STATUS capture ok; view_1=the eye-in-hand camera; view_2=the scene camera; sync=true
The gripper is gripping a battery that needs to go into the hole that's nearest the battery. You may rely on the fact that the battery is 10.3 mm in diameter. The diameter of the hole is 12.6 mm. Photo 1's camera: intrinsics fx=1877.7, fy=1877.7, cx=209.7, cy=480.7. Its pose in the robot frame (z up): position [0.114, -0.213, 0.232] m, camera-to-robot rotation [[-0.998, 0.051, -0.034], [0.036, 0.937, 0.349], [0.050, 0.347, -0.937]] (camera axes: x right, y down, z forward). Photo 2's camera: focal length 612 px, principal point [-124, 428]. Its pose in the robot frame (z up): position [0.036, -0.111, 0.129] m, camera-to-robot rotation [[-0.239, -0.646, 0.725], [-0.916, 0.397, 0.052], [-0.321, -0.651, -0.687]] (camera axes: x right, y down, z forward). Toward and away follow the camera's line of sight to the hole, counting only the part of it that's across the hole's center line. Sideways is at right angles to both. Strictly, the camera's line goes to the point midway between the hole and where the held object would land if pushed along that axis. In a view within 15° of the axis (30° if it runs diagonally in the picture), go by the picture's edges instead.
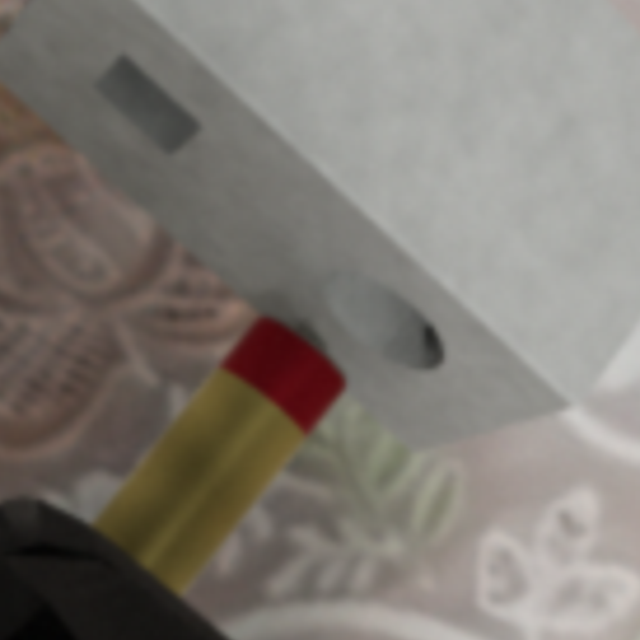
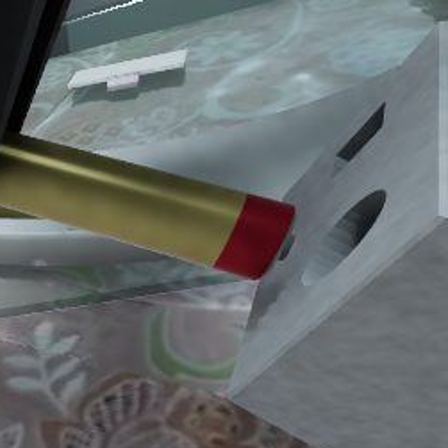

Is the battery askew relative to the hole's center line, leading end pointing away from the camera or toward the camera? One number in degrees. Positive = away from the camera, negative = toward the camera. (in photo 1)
-12
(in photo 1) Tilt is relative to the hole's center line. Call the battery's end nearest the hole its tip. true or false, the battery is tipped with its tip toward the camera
true
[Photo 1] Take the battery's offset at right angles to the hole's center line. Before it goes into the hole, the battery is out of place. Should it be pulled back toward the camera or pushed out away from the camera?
Pulled back
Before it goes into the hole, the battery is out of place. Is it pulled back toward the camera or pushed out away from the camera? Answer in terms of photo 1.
Pushed out
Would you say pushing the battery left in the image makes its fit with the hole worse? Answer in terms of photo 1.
Yes
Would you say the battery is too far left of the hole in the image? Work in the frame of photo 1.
Yes
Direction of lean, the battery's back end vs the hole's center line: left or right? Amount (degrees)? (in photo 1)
1° left
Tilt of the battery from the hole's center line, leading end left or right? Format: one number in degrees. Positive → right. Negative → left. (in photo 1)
1
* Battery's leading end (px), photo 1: [313, 336]
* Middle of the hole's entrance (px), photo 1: [382, 321]
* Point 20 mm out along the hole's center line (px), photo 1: [251, 494]
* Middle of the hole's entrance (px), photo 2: [341, 239]
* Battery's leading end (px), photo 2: [288, 248]
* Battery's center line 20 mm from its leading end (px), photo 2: [139, 206]
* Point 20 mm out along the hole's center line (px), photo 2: [193, 165]
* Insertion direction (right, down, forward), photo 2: [0.85, 0.51, -0.13]
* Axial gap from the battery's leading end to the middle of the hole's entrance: 3.1 mm
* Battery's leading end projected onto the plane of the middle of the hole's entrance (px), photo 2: [310, 259]
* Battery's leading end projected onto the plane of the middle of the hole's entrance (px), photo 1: [333, 311]
